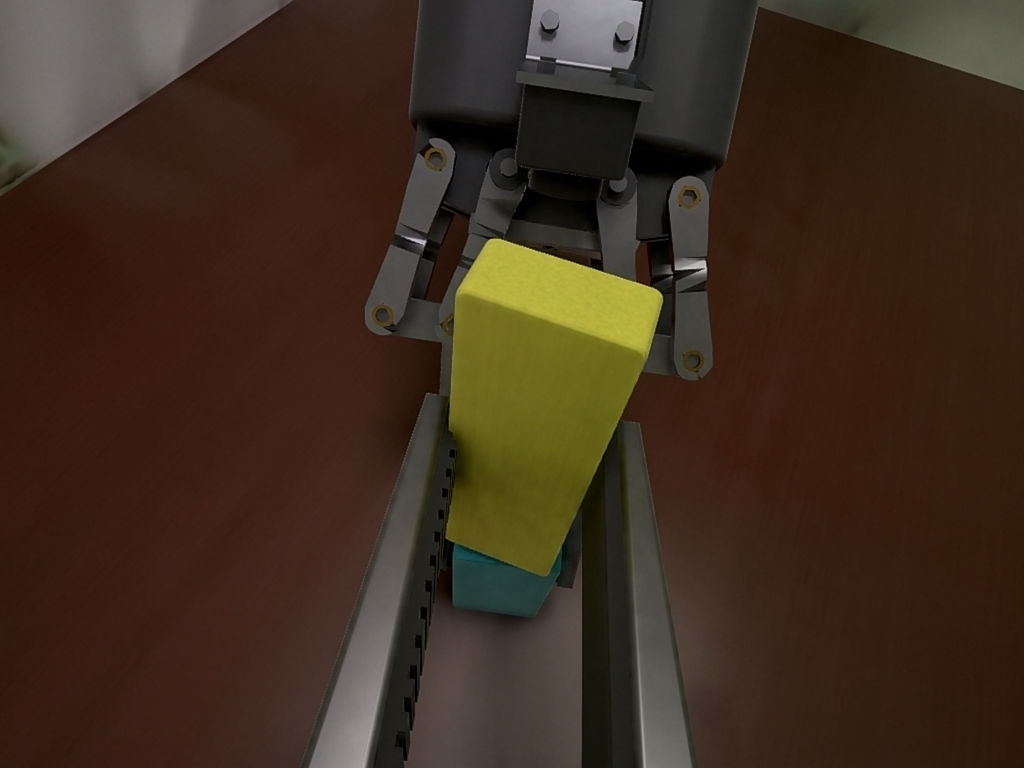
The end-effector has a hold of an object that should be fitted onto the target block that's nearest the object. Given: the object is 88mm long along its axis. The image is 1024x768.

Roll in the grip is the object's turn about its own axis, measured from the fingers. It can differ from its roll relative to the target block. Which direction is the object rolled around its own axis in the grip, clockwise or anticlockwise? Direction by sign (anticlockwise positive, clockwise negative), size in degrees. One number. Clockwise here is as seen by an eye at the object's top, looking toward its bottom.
-14
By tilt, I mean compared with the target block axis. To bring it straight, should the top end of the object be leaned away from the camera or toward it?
Lean it 6 degrees toward the camera.
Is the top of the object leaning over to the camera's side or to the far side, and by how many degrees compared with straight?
To the far side, 6 degrees.
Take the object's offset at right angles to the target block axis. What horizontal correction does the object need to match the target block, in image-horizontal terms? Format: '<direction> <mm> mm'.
right 2 mm
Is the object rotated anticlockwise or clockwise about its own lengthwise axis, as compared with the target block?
clockwise
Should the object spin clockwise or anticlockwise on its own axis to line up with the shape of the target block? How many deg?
anticlockwise, 14°
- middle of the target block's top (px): (509, 538)
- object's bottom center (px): (502, 535)
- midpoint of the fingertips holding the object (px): (526, 446)
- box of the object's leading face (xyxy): [442, 495, 561, 579]
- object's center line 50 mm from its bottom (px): (528, 432)
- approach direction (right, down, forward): [-0.08, 0.53, 0.85]
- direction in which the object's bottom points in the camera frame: [-0.11, 0.60, 0.79]
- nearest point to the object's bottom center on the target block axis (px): (510, 536)
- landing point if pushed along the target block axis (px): (502, 538)
